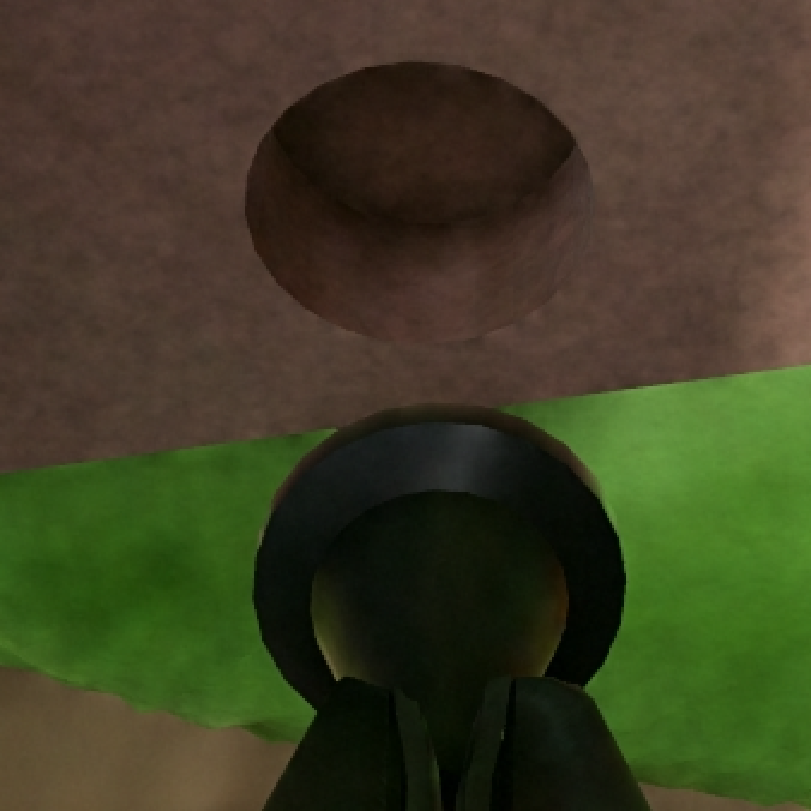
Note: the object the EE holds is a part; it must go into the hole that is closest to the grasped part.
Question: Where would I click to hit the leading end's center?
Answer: [440, 554]
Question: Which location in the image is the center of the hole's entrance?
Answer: [420, 207]
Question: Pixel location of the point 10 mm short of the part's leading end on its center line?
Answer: [437, 695]
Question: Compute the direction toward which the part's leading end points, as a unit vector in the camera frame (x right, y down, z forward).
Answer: [-0.03, -0.27, 0.96]
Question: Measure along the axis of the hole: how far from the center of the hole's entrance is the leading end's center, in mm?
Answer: 22.2 mm
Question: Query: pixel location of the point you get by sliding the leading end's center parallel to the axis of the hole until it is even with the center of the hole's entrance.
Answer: [452, 235]
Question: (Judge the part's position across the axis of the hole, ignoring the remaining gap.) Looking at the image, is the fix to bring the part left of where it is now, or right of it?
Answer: The fix is to bring it left.
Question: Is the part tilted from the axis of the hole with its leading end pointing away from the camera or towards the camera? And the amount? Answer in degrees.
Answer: 13° away
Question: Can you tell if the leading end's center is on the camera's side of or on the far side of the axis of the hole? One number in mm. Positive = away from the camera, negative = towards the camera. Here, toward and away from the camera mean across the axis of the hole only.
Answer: 1.7
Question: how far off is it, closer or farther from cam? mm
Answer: farther, 1.7 mm
